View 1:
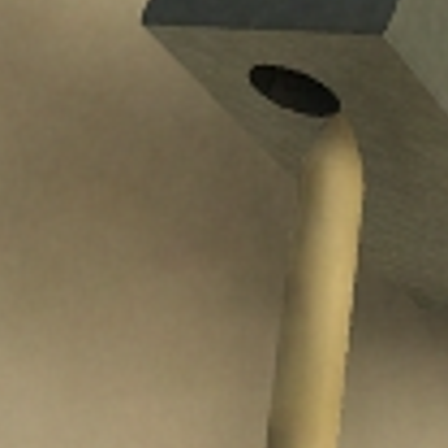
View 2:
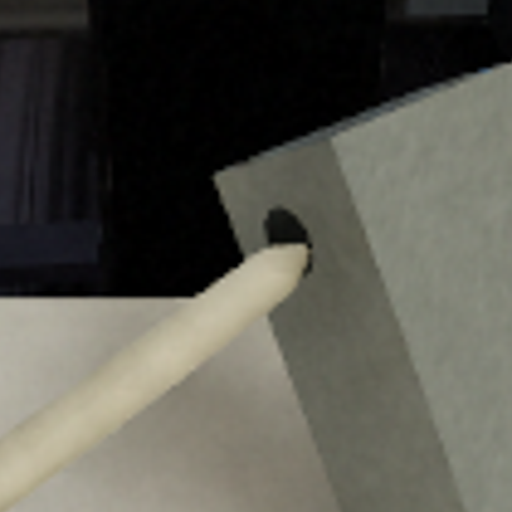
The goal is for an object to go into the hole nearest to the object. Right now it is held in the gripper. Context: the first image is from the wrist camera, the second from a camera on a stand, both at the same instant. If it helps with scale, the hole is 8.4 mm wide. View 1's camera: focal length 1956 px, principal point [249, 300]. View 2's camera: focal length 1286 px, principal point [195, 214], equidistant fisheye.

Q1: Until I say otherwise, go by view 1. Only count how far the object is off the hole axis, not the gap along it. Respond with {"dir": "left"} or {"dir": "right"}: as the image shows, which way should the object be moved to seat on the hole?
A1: {"dir": "left"}

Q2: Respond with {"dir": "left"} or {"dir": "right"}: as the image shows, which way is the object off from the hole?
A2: {"dir": "right"}

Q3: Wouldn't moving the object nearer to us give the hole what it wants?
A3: No

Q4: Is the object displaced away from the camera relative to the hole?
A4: No

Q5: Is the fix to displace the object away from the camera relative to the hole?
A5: Yes

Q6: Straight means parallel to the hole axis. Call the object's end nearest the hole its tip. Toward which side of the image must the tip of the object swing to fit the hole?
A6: Right

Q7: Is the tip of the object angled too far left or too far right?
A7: Too far left

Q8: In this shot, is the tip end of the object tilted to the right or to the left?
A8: It's tilted to the left.
